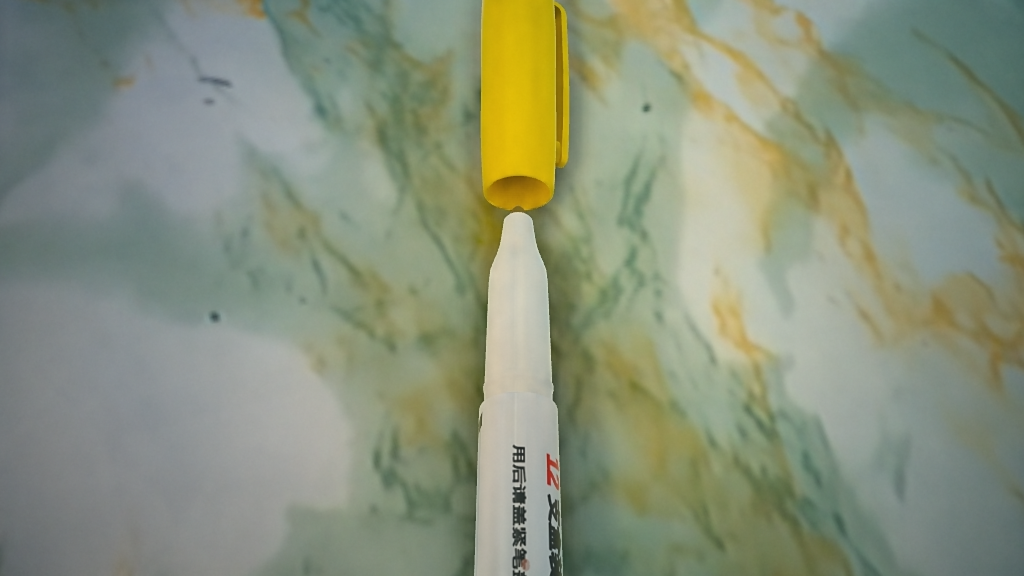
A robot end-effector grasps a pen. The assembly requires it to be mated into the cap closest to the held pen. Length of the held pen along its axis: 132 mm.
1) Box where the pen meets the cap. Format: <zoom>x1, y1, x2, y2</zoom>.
<zoom>400, 60, 680, 340</zoom>
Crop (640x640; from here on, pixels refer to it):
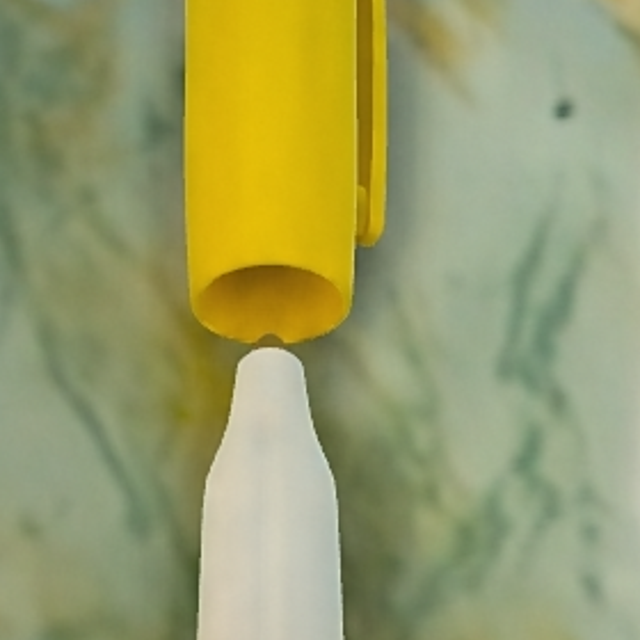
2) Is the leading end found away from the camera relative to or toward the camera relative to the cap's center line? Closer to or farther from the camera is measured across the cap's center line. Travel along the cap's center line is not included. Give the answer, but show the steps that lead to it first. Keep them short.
Leading end at (270, 336), cap at (271, 305)
Gap along the axis ≈ 3.3 mm
Pushed straight in, it lands at (270, 292)
Its miss has a component of 13.1 px toward the camera
Scale that way ≈ 8.25 px/mm
Offset = 13.1 / 8.25 = 1.6 mm
=> toward
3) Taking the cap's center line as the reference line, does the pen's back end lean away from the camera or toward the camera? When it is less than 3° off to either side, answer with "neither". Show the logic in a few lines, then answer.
Leading end at (270, 336)
20 mm back along its center line: (270, 603)
If it were straight, that would be at (270, 622)
The difference has a component of 16.9 px toward the camera
At about 6.83 px/mm, that's 16.9 / 6.83 = 2.5 mm
Its back end leans asin(2.5 / 20) = 7° that way, so its leading end points away from the camera
=> toward
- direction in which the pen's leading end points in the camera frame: [0.00, -0.83, 0.55]
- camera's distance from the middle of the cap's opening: 14.1 cm
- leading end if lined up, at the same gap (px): (271, 348)
